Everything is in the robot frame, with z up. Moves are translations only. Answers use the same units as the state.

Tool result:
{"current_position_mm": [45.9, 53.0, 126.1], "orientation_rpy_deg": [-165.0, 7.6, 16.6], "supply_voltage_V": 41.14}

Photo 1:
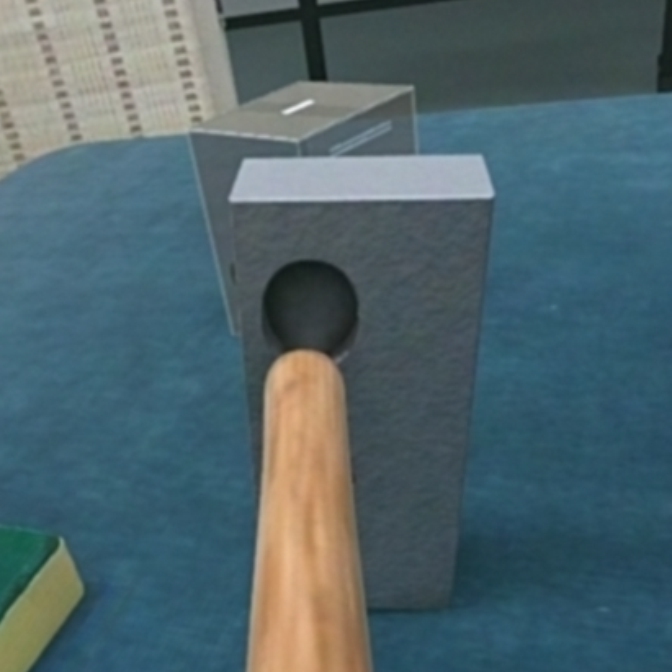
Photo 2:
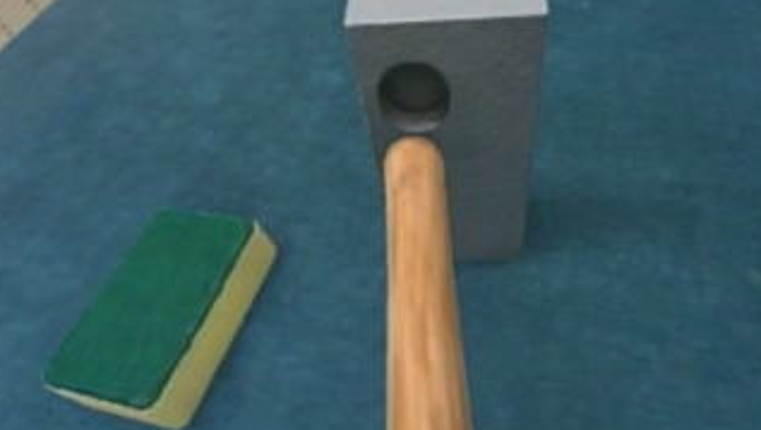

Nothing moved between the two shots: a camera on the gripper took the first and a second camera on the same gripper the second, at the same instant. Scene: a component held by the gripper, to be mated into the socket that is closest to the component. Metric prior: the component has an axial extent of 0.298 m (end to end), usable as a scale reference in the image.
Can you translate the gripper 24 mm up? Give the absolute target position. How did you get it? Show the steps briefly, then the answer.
Now at [45.9, 53.0, 126.1]
Move by [0.0, 0.0, 24.0]
x: 45.9 + 0.0 = 45.9
y: 53.0 + 0.0 = 53.0
z: 126.1 + 24.0 = 150.1
Answer: [45.9, 53.0, 150.1]
